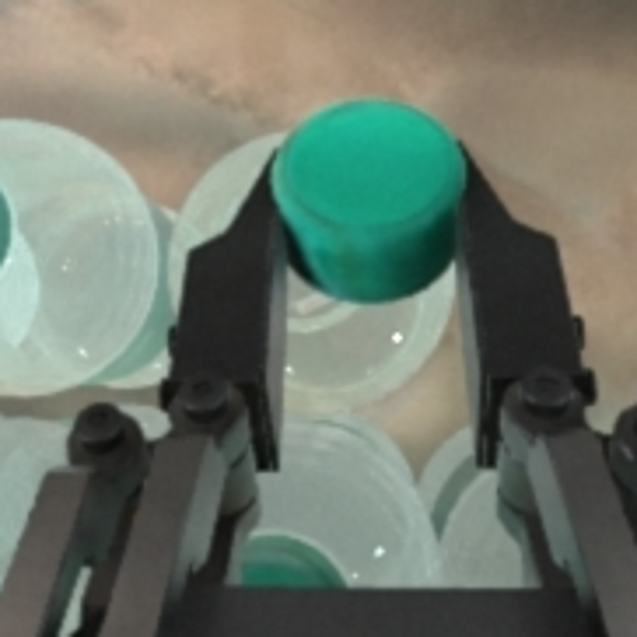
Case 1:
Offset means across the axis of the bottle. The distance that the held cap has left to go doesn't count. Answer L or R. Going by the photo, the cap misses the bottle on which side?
R

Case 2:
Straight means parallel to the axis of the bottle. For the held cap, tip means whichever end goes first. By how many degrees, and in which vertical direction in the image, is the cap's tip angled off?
30° down

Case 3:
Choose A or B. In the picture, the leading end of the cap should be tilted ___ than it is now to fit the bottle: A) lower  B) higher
B
